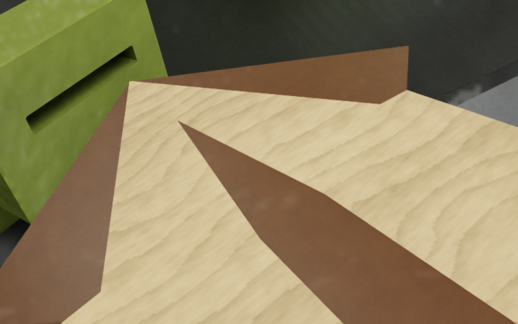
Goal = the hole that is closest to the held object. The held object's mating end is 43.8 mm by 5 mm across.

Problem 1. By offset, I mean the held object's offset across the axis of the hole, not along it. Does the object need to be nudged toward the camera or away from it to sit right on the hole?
Away from it

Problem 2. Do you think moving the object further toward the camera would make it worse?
Yes

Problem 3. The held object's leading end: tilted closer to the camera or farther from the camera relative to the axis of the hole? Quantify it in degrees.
8° farther

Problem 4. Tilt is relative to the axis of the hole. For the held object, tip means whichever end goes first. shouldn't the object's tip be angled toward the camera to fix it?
yes

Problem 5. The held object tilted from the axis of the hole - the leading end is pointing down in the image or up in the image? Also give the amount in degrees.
14° up

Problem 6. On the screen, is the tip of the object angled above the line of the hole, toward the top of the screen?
Yes

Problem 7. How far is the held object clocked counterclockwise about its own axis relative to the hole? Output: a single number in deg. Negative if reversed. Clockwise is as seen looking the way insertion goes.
1
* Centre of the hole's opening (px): (85, 87)
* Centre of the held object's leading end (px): (132, 88)
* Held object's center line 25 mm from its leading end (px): (179, 127)
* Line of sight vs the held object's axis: 39°
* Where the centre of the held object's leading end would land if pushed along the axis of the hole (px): (69, 67)
